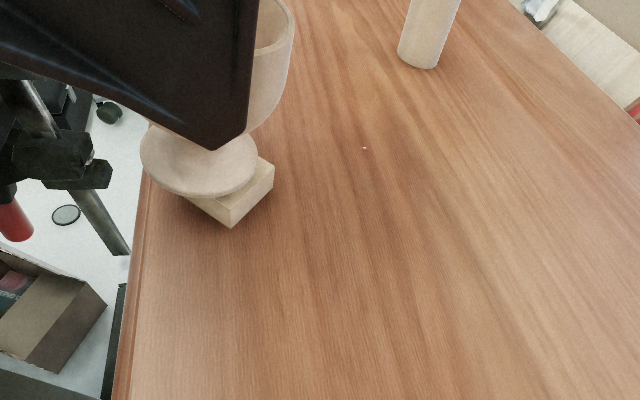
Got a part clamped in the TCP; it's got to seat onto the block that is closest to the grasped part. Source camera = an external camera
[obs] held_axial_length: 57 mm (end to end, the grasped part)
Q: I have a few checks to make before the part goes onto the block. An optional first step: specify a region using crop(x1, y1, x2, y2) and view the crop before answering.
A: crop(80, 30, 330, 280)
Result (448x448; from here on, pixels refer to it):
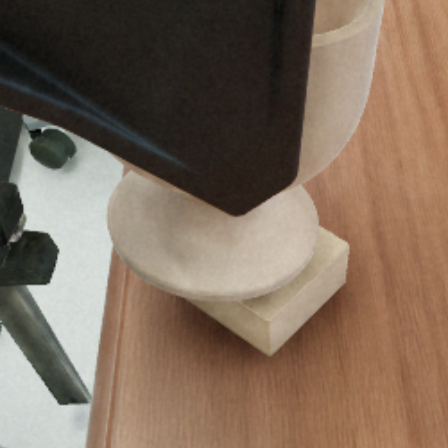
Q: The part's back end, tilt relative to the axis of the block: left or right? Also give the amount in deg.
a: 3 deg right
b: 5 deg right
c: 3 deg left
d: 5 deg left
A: b
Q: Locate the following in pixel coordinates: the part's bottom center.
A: (218, 226)
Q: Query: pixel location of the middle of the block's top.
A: (261, 246)
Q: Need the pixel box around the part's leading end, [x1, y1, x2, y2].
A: [109, 159, 316, 304]
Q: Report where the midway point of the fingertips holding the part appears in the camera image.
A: (253, 88)
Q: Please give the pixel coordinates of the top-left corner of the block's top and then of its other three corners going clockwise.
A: (161, 249), (254, 183), (352, 243), (268, 322)
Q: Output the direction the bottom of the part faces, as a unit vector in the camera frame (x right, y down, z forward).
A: [-0.28, 0.58, 0.76]
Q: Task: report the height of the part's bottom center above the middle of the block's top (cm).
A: 0.67 cm
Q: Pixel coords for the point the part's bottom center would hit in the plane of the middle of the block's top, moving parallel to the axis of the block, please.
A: (221, 246)
